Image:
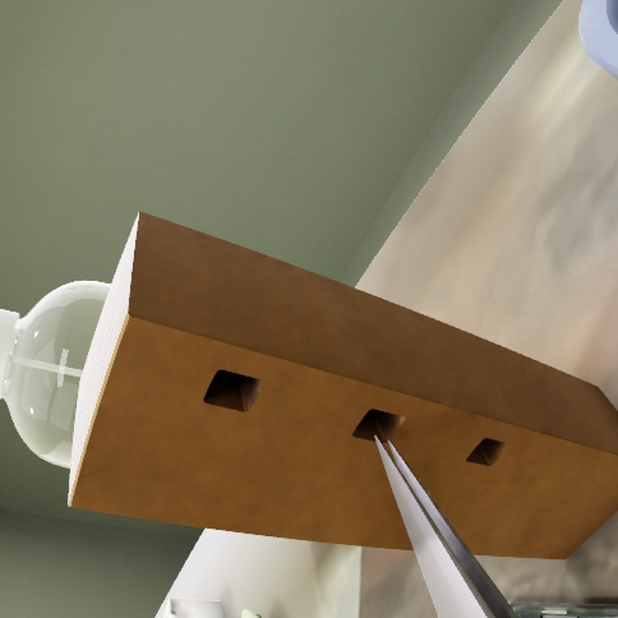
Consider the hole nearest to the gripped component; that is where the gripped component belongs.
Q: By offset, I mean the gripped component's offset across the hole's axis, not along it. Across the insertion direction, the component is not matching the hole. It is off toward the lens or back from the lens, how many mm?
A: Back from the lens, 2.7 mm.

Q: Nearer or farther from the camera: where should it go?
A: nearer

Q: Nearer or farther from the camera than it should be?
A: farther

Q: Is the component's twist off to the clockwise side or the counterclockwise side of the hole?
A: clockwise

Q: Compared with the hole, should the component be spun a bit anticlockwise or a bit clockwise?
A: anticlockwise

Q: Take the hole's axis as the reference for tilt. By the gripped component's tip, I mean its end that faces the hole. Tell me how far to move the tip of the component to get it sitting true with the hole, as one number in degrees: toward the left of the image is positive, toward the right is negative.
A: -3°

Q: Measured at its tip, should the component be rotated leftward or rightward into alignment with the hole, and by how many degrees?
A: Rightward, 3°
